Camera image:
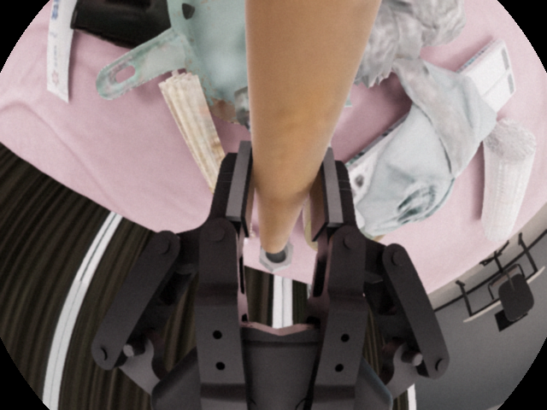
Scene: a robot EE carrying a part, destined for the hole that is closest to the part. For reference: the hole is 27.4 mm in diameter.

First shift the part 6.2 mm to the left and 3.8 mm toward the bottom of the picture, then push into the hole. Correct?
No. That move goes the wrong way. Swing the part's rear end 3 degrees toward the top of the picture, pivoting on its leading end. Move the part 6.2 mm to the right and 3.8 mm toward the bottom of the picture. Then push it straight in.
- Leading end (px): [273, 241]
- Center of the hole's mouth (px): [276, 251]
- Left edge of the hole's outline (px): [265, 251]
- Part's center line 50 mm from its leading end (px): [275, 227]
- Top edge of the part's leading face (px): [273, 228]
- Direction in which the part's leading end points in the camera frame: [-0.04, 0.39, 0.92]
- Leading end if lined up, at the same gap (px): [279, 244]
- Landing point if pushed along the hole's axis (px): [271, 248]
